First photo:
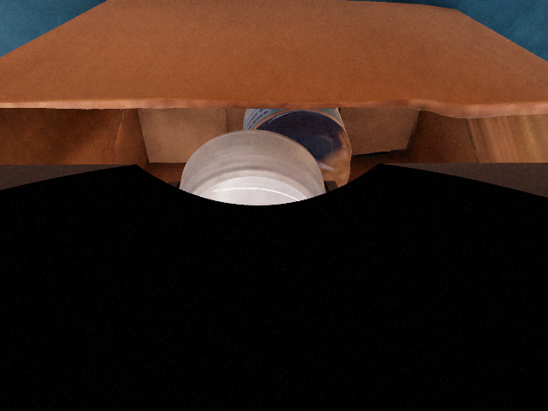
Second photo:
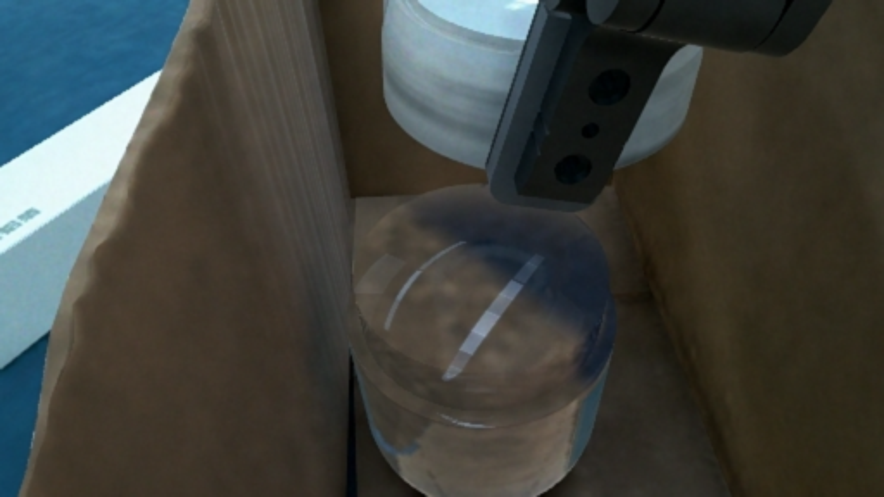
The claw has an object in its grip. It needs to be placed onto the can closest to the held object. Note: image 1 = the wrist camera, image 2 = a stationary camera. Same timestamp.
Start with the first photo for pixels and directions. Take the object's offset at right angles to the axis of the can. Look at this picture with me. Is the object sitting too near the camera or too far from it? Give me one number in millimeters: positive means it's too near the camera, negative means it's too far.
+18.7 mm
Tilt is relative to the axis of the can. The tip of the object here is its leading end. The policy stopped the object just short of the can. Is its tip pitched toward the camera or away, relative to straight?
Its tip is pitched away from the camera.
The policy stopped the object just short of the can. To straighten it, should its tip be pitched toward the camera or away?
Its tip should be pitched toward the camera.
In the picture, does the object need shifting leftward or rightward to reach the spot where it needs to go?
It needs shifting rightward.
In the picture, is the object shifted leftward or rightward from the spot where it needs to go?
It's shifted leftward.
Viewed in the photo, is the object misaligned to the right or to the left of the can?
Left
